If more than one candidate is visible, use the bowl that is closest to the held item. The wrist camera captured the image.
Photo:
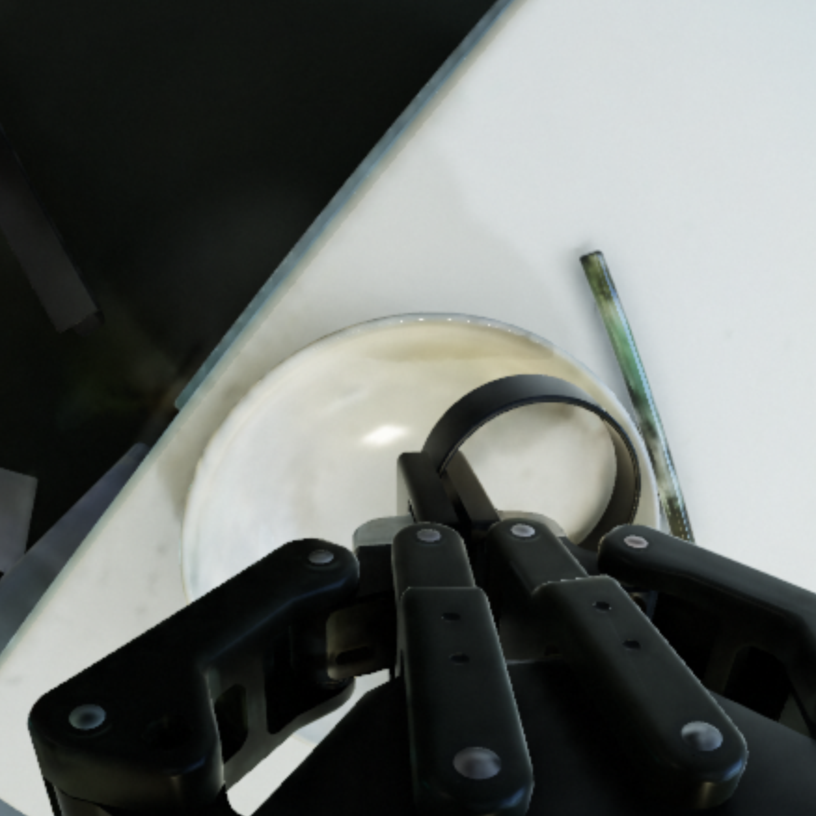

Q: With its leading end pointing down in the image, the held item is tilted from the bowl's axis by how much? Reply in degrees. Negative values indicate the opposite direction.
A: -10

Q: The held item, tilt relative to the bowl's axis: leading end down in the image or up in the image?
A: Up

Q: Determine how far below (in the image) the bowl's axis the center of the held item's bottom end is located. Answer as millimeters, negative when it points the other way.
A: -35

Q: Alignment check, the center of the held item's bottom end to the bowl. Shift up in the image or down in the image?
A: Down
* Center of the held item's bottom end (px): [518, 476]
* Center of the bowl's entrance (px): [427, 566]
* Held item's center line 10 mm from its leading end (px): [532, 496]
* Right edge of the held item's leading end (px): [615, 473]
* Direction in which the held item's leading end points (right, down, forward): [-0.05, -0.40, 0.91]
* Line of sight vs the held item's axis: 32°
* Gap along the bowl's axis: 33 mm
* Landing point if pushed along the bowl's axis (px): [482, 443]
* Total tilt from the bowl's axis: 11°
